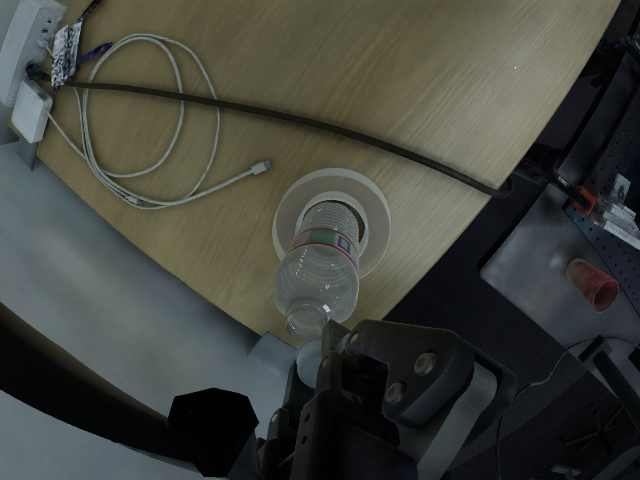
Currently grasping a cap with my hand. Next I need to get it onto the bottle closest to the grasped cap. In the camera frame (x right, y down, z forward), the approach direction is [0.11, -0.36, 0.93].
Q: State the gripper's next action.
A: Tilt the cap's back end 7° left and 8° away from the camera, pivoting on its leading end. Shift the cap 13 mm left and 3 mm away from the camera. Then slide it straight on.

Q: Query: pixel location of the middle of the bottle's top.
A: (306, 328)

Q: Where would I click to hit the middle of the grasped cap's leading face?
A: (323, 357)

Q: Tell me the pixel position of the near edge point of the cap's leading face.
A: (327, 335)

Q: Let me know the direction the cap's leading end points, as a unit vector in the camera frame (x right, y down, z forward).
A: [-0.03, -0.25, 0.97]

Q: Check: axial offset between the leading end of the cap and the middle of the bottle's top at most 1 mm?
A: no

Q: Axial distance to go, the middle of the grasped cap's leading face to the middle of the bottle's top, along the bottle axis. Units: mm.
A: 27 mm

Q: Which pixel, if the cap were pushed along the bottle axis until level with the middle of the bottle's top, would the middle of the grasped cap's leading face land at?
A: (327, 327)
